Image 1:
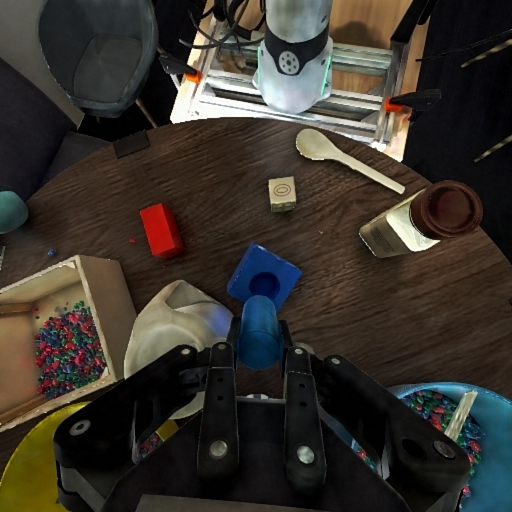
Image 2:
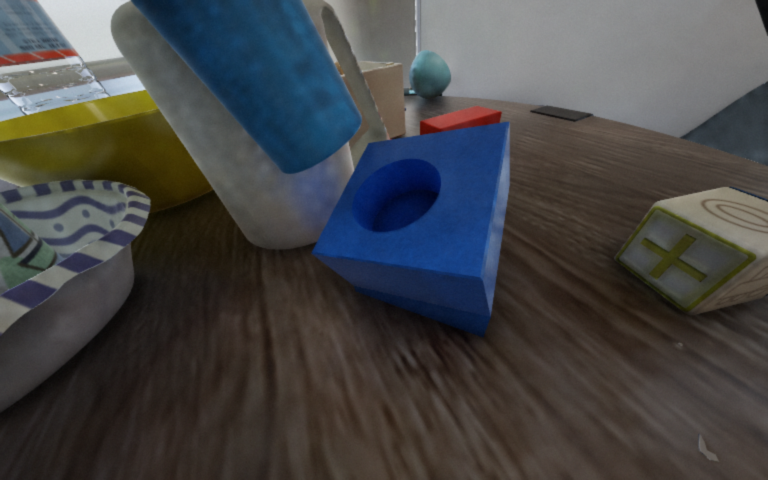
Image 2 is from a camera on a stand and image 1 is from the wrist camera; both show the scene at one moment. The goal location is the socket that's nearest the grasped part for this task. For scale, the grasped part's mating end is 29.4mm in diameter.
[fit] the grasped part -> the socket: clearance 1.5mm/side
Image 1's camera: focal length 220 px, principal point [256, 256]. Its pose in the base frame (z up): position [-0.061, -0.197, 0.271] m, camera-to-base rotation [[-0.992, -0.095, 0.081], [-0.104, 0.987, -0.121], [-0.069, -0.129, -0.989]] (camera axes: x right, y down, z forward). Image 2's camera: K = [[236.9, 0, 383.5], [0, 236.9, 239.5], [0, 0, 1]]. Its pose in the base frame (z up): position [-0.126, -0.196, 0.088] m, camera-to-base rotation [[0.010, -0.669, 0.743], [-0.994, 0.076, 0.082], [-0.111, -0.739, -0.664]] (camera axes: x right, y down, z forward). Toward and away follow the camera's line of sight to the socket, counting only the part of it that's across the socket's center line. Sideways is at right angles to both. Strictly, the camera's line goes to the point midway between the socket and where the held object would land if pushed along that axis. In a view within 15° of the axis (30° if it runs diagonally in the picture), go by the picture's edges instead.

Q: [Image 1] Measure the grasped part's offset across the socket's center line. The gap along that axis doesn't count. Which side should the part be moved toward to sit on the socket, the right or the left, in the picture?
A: right
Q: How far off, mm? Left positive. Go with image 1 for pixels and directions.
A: 12.5 mm
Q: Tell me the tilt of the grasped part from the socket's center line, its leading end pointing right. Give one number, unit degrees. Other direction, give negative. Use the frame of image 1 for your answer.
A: 8
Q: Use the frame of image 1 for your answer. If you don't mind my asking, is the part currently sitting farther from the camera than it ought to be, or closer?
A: farther
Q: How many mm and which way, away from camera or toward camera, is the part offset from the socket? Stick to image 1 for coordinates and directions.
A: 9.9 mm away from the camera.
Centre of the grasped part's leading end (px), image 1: [259, 309]
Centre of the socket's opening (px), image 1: [264, 287]
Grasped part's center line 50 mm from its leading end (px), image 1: [258, 342]
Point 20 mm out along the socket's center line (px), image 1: [267, 294]
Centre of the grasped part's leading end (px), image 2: [321, 144]
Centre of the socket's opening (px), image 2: [393, 192]
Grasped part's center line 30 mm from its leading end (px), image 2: [240, 25]
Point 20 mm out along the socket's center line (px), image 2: [367, 144]
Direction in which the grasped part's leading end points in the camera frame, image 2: [0.43, 0.62, 0.65]
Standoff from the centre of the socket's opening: 22.4 mm
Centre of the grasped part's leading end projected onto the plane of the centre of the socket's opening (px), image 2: [356, 192]
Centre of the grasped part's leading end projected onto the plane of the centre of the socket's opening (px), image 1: [256, 300]
